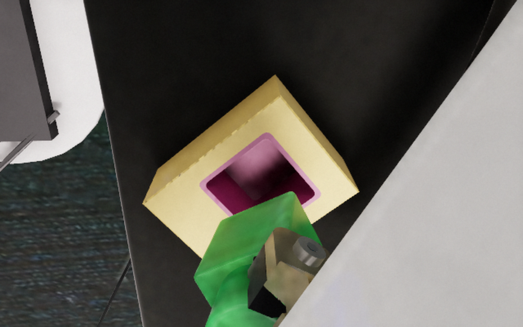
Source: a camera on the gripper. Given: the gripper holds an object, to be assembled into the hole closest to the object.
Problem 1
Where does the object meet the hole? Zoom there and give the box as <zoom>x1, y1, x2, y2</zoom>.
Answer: <zoom>110, 7, 430, 327</zoom>
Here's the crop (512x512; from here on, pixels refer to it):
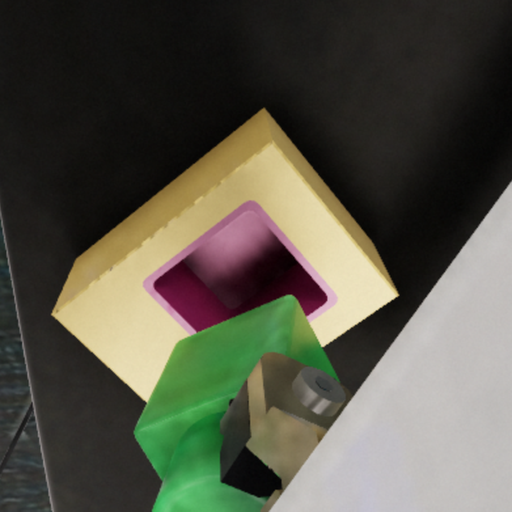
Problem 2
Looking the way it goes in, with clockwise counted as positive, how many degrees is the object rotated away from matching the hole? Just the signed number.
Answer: +11.3
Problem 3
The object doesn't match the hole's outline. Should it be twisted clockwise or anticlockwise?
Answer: anticlockwise
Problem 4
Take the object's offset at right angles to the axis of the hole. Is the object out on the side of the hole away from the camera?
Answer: Yes
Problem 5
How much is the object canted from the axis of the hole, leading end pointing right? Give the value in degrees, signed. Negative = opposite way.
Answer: 9.0
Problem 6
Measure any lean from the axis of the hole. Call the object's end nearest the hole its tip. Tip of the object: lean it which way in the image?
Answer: Left
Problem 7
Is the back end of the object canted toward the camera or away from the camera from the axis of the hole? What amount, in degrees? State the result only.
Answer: 6.1° toward
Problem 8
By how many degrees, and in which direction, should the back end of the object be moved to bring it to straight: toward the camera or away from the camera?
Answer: 6.1°, away from the camera
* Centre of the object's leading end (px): [263, 372]
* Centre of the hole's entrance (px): [241, 292]
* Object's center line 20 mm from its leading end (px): [252, 421]
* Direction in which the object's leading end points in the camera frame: [0.13, -0.32, 0.94]
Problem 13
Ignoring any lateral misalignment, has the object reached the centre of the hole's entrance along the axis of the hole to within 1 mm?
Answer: No
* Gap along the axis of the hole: 31 mm
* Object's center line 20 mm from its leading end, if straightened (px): [268, 429]
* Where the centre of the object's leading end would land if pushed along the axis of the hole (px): [256, 307]
